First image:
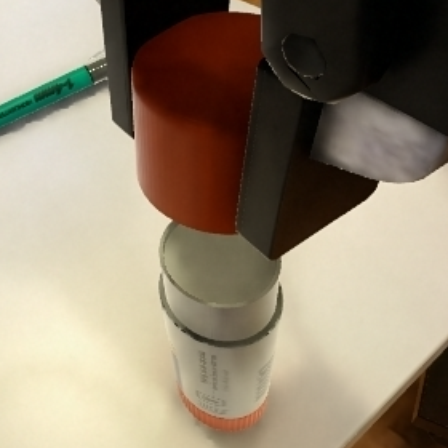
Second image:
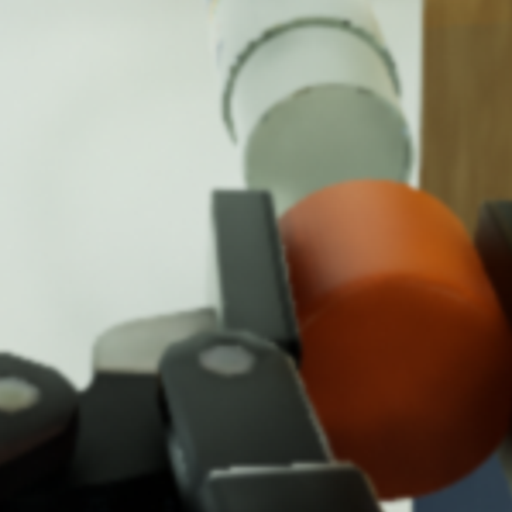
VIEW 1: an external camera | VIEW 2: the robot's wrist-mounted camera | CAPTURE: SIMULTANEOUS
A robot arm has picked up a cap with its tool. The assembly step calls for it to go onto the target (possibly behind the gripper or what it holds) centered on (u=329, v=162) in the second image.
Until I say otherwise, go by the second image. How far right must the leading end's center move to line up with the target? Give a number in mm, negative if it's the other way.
0.0
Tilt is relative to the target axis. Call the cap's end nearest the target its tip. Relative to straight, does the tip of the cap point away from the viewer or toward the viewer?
away
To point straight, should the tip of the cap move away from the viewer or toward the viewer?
toward
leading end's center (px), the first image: (217, 170)
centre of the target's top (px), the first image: (217, 253)
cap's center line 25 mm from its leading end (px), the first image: (225, 63)
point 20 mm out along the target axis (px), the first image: (216, 206)
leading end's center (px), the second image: (363, 286)
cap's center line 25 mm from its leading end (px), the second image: (395, 394)
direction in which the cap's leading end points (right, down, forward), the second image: [-0.06, -0.40, 0.92]
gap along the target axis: 31.9 mm
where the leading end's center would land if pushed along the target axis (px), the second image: (328, 159)
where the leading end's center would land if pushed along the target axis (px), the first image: (218, 251)
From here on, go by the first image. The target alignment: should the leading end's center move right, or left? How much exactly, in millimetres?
left, 0.2 mm
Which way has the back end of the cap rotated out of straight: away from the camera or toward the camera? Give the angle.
Away from the camera, 6°
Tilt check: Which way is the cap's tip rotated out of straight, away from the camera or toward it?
The tip is rotated 6° toward the camera.
